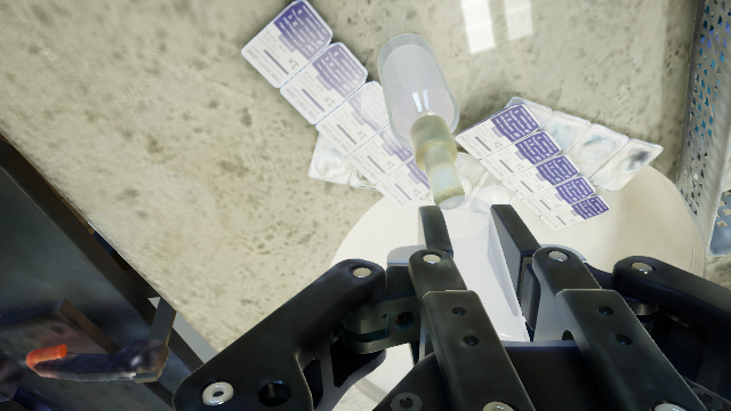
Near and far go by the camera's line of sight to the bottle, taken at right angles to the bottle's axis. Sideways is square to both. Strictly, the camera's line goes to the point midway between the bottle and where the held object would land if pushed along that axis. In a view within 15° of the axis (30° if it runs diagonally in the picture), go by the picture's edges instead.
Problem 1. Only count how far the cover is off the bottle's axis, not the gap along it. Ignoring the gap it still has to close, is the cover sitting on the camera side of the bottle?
Yes

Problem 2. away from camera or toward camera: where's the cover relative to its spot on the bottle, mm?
toward camera, 1.7 mm

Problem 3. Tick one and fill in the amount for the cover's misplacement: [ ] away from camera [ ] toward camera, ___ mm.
Toward camera, 1.7 mm

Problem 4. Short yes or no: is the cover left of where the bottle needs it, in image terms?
No

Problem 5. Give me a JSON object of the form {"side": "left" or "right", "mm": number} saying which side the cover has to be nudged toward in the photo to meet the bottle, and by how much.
{"side": "left", "mm": 1.7}

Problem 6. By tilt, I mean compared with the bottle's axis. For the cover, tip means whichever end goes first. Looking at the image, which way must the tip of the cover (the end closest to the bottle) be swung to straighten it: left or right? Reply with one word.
left

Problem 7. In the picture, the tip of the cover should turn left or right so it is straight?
left
